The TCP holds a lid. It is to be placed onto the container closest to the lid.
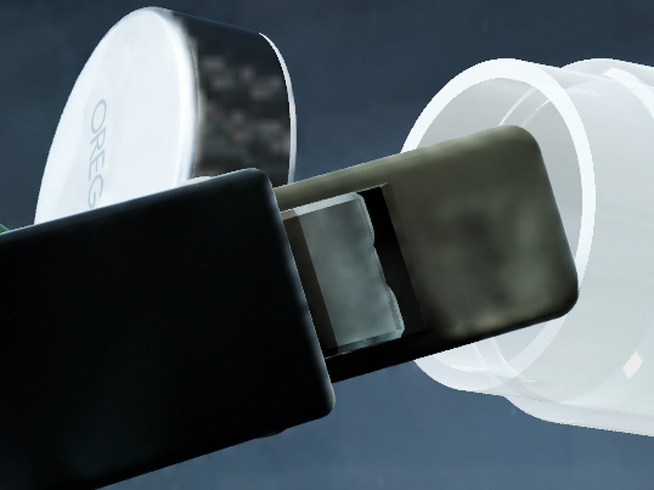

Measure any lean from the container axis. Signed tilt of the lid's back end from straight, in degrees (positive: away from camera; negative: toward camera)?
+15°

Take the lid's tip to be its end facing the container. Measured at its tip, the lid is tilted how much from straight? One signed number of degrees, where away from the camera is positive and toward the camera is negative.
-15°

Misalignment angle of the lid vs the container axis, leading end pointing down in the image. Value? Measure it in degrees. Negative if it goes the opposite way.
3

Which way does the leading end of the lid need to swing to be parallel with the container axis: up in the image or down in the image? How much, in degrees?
3 degrees up

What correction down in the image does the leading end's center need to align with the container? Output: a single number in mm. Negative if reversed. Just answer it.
-4.4

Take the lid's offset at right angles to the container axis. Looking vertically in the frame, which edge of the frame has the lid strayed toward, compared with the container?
The bottom edge

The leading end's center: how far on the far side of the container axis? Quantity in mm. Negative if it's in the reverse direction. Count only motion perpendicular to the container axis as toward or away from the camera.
16.7

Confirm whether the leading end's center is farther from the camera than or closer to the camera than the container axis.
farther
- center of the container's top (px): (484, 224)
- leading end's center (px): (213, 219)
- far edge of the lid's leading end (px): (144, 210)
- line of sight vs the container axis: 51 degrees
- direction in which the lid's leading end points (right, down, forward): [0.87, 0.21, 0.45]
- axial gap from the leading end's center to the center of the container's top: 25.7 mm
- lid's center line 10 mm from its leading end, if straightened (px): (142, 208)
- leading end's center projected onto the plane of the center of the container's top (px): (389, 247)
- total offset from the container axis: 17.3 mm
